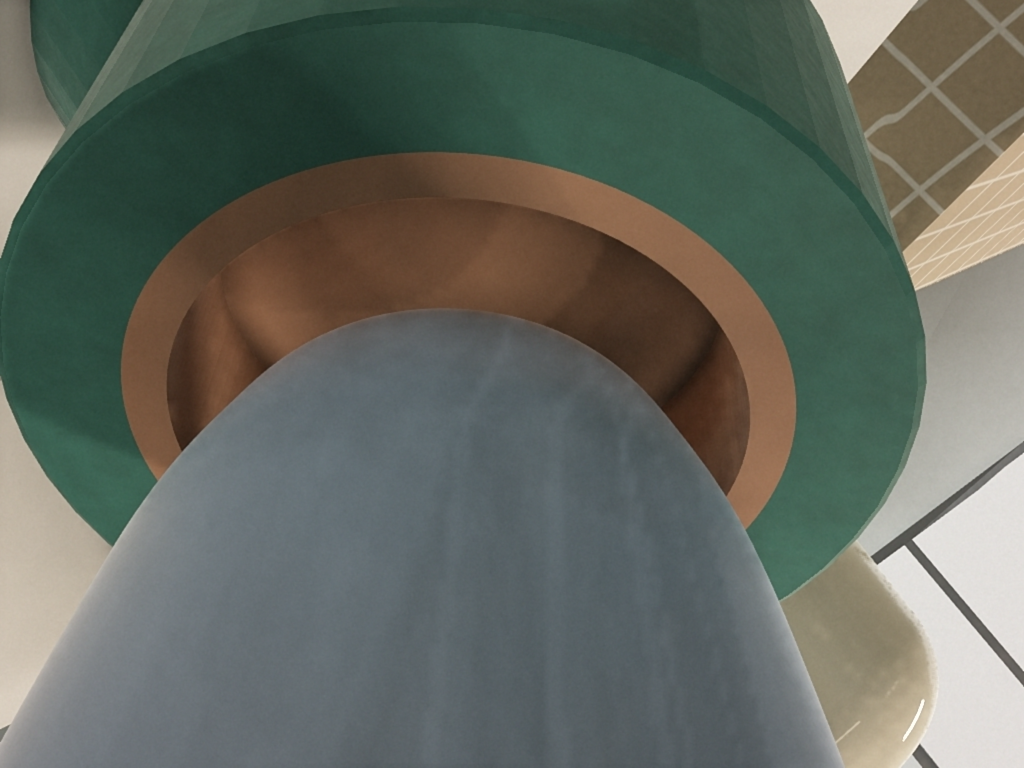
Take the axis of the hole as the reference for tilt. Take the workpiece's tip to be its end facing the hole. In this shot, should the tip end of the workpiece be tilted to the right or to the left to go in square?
It should be tilted to the right.
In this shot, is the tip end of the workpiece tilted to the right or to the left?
It's tilted to the left.
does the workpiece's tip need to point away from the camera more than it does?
no
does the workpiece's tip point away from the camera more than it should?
yes
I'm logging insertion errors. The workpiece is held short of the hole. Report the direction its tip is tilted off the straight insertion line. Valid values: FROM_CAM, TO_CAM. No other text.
FROM_CAM
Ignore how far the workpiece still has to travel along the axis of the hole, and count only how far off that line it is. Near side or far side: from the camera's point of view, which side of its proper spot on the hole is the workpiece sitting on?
Far side
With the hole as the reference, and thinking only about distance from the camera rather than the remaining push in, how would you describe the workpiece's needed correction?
Closer to the camera
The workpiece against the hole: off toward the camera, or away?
away
